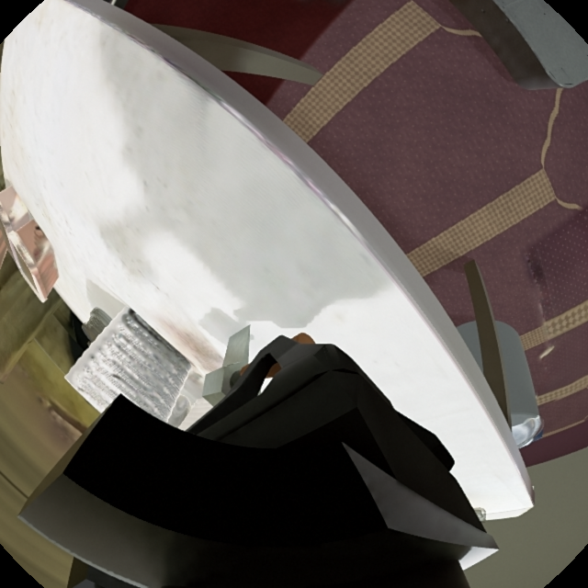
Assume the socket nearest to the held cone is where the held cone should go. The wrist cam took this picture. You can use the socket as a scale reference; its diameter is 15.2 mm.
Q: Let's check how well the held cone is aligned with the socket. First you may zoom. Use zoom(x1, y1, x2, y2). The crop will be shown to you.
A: zoom(200, 310, 300, 410)
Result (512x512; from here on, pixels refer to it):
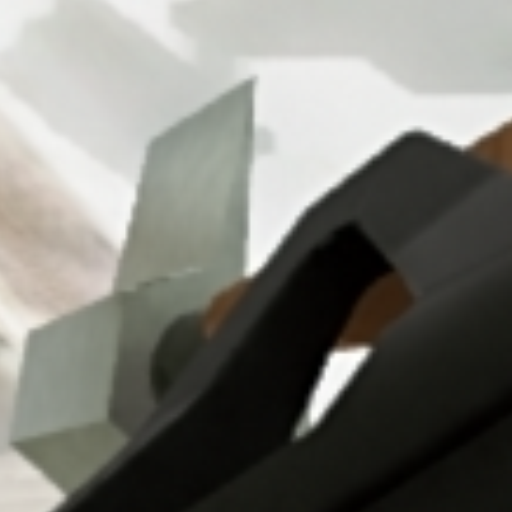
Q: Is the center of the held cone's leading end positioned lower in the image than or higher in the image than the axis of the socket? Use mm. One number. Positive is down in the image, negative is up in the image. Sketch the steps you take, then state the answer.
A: Leading end at (226, 331), socket at (217, 380)
Gap along the axis ≈ 5.1 mm
Pushed straight in, it lands at (202, 339)
Its miss has a component of 43.7 px up in the image
Scale that way ≈ 9.76 px/mm
Offset = 43.7 / 9.76 = 4.5 mm
So: -4.5
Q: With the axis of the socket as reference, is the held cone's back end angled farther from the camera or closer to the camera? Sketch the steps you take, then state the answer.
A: Leading end at (226, 331)
20 mm back along its center line: (377, 278)
If it were straight, that would be at (336, 293)
The difference has a component of 48.0 px farther from the camera
At about 9.03 px/mm, that's 48.0 / 9.03 = 5.3 mm
Its back end leans asin(5.3 / 20) = 15° that way, so its leading end points closer to the camera
So: Farther
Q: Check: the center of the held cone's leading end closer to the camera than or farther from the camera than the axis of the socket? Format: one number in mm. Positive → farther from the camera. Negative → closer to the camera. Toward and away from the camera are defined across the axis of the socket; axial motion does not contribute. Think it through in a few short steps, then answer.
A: Leading end at (226, 331), socket at (217, 380)
Gap along the axis ≈ 5.1 mm
Pushed straight in, it lands at (202, 339)
Its miss has a component of 1.7 px closer to the camera
Scale that way ≈ 8.44 px/mm
Offset = 1.7 / 8.44 = 0.2 mm
So: -0.2
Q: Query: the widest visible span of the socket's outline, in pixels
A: 149 px
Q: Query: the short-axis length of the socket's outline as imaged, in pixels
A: 128 px
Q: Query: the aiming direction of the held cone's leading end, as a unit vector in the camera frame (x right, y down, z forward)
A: [-0.79, 0.41, 0.45]
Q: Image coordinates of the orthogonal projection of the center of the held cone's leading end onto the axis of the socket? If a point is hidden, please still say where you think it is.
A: (242, 373)
